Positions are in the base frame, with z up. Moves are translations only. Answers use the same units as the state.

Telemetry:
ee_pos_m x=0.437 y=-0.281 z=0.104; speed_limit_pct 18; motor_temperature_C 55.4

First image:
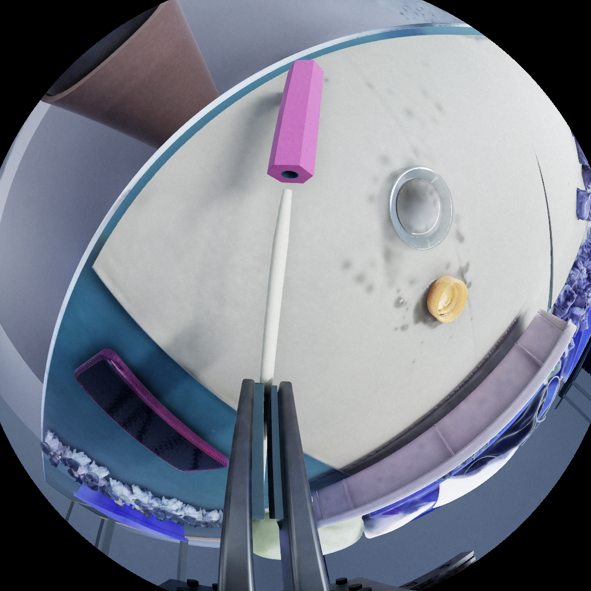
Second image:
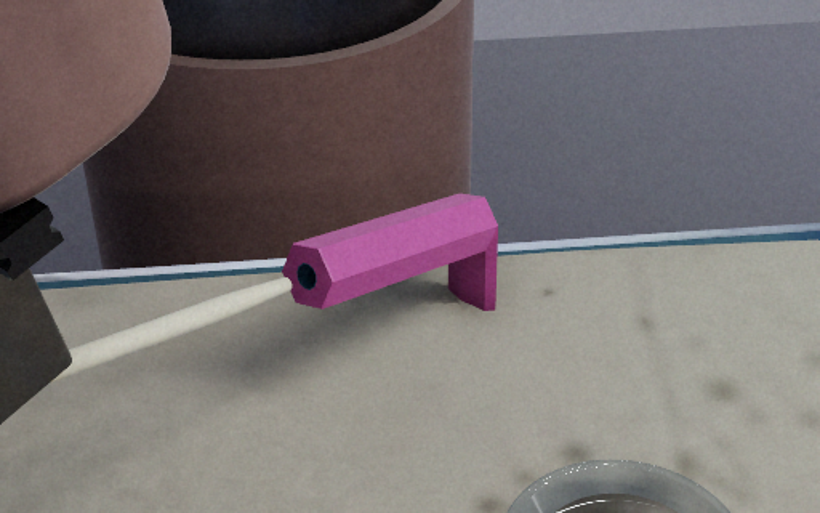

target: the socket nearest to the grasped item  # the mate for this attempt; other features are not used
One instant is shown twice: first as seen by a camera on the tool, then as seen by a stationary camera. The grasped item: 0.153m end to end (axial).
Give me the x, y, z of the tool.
x=0.437 y=-0.281 z=0.104
